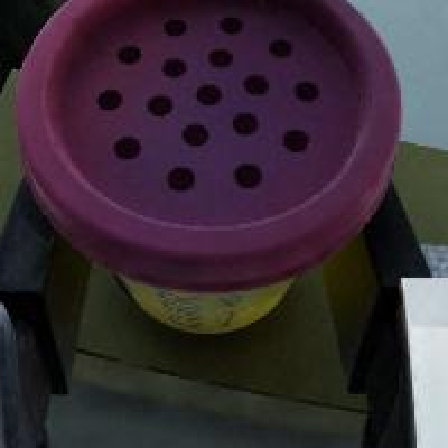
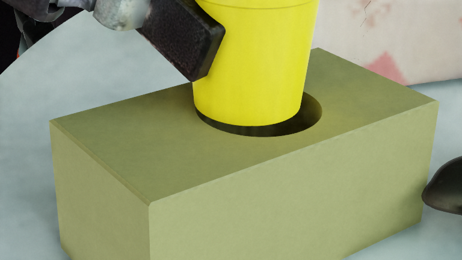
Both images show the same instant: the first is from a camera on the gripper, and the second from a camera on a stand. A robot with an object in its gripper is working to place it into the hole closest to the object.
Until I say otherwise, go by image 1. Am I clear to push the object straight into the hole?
Not yet. Shift the object 5 mm further from the camera. Then guide it straight in.
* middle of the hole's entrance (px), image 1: [206, 226]
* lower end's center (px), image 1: [207, 247]
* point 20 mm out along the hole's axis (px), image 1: [206, 180]
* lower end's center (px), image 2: [247, 102]
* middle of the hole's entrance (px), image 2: [258, 107]
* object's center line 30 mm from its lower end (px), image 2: [250, 19]
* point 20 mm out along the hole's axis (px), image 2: [260, 52]
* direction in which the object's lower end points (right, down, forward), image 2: [-0.03, 0.89, 0.46]
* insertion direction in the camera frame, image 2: [-0.02, 0.89, 0.46]
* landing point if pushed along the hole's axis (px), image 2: [247, 103]
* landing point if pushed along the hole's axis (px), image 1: [207, 247]

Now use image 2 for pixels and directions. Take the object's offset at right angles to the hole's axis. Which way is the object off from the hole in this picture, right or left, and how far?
Left, 4 mm
